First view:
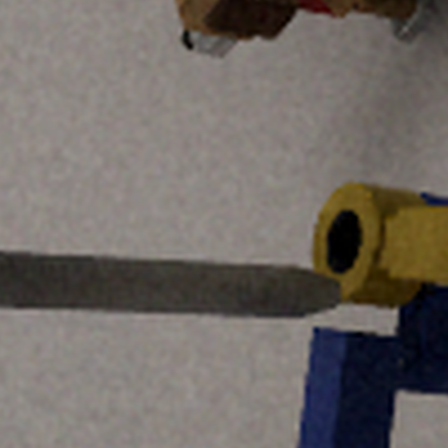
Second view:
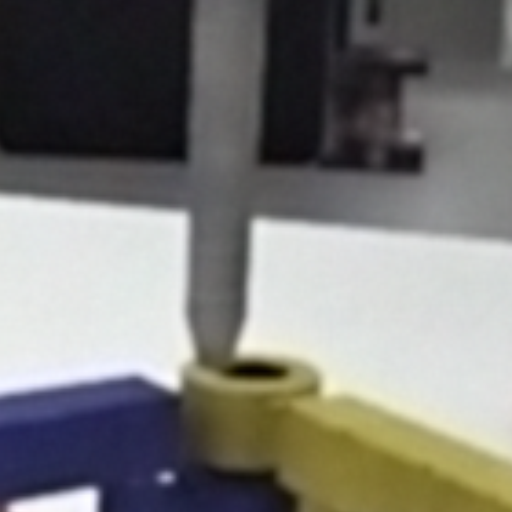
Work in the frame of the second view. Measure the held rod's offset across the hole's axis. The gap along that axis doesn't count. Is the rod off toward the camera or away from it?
toward

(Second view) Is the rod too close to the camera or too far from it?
Too close

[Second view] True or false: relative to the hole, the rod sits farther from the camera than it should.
False

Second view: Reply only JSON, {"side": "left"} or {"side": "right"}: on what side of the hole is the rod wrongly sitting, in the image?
{"side": "left"}

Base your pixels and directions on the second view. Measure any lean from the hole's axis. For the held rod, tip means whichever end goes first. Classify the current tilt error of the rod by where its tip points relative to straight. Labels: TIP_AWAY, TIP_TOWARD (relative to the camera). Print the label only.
TIP_AWAY
